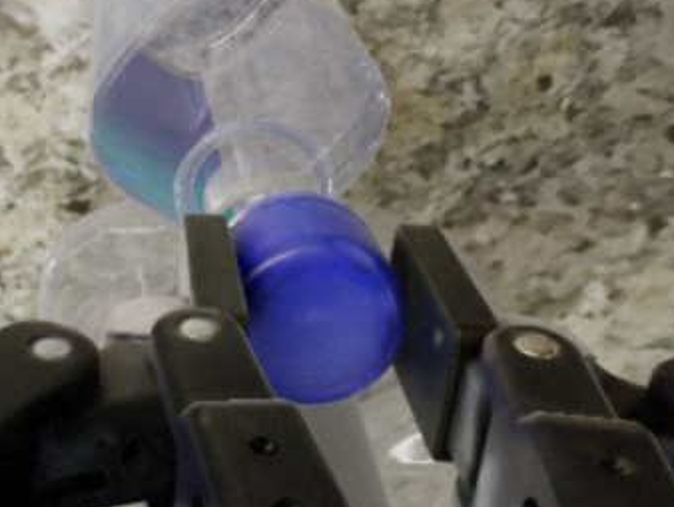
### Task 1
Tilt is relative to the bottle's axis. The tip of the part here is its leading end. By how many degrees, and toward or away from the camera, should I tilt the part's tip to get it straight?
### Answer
12 degrees, toward the camera.

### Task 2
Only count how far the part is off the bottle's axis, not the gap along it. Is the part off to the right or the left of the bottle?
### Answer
It's off to the right.

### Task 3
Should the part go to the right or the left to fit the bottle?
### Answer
It should go to the left.
